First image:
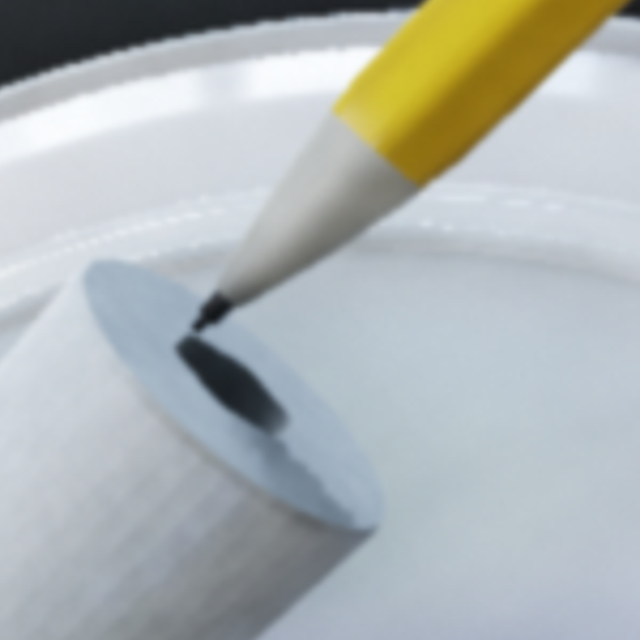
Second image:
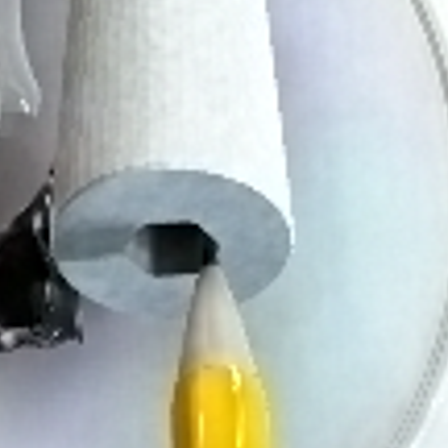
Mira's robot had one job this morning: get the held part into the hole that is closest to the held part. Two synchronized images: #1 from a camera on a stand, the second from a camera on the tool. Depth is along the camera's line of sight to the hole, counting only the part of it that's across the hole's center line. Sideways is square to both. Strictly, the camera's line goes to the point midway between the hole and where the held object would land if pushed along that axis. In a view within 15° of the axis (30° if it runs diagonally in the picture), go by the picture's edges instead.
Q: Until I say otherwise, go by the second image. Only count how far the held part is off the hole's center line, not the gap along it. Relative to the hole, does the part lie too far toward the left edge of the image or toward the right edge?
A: It lies too far toward the right edge.

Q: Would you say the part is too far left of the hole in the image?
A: No

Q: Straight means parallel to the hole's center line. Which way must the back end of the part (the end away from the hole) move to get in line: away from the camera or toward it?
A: Toward it

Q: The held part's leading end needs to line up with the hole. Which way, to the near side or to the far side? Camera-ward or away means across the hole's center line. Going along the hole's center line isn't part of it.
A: far side

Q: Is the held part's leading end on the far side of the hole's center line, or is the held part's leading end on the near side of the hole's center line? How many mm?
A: 1.7 mm to the near side
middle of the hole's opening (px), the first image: (234, 385)
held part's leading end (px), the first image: (194, 329)
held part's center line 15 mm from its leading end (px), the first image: (400, 125)
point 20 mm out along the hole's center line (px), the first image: (509, 99)
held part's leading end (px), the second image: (208, 244)
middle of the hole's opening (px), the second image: (171, 249)
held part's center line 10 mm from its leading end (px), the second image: (214, 346)
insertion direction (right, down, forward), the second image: [-0.05, -0.65, 0.76]
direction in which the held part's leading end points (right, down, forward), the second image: [-0.06, -0.72, 0.69]
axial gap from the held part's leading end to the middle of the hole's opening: 0.9 mm
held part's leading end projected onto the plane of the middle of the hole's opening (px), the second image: (208, 236)
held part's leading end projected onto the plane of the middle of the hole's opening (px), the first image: (184, 341)

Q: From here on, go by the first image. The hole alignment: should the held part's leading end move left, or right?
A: right
